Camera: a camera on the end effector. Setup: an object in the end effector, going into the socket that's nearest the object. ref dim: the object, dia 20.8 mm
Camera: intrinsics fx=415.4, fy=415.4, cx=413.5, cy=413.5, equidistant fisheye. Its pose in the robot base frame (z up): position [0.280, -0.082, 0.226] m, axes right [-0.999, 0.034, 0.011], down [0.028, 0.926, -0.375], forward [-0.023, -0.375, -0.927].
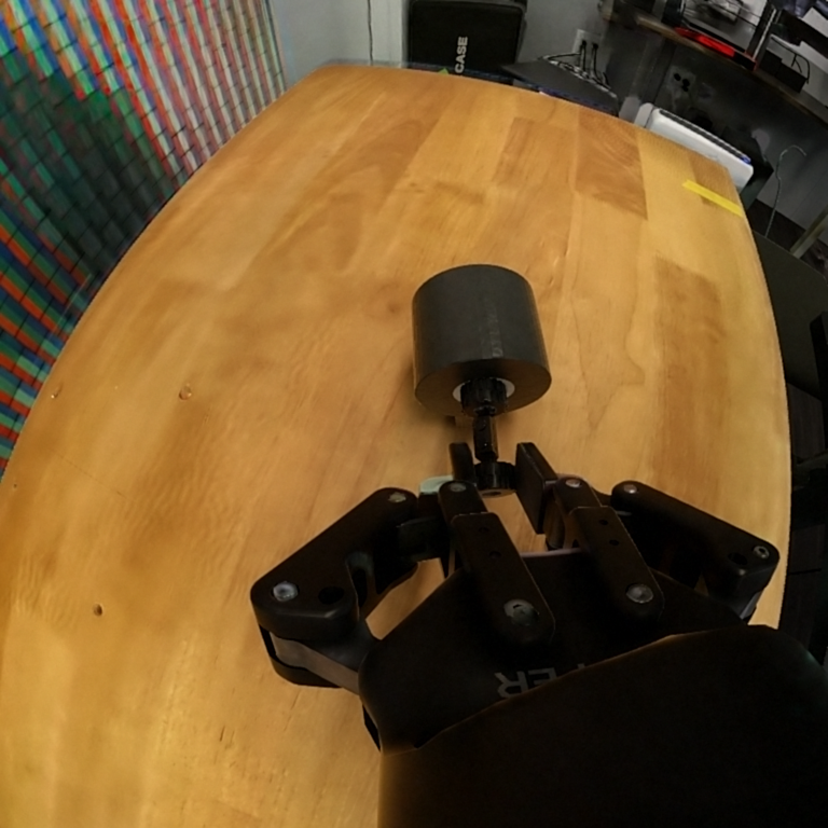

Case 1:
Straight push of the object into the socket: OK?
Not yet. Shift the object 8.9 mm further from the camera. Then push it straight in.
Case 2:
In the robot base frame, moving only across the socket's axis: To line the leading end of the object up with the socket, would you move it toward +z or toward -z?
-z
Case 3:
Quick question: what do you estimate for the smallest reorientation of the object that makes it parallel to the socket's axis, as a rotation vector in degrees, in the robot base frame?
[-1, 0, 1]
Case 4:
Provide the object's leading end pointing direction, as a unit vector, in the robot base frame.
[-0.02, -1.00, -0.02]
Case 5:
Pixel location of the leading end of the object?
(482, 387)
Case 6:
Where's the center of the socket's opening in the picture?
(483, 391)
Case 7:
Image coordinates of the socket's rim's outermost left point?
(458, 394)
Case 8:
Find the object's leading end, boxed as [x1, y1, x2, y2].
[459, 376, 505, 397]
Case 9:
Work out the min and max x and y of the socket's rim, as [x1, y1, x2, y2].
[458, 380, 508, 402]
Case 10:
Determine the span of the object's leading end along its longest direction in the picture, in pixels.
46
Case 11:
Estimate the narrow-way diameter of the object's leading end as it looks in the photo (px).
20
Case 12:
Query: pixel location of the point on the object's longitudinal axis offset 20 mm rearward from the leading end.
(486, 428)
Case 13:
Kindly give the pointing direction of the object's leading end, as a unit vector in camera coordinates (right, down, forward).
[-0.02, -0.92, 0.40]
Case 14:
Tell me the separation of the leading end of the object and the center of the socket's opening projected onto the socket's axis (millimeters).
1.9
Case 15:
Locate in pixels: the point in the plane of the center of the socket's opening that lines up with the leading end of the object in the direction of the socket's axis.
(482, 383)
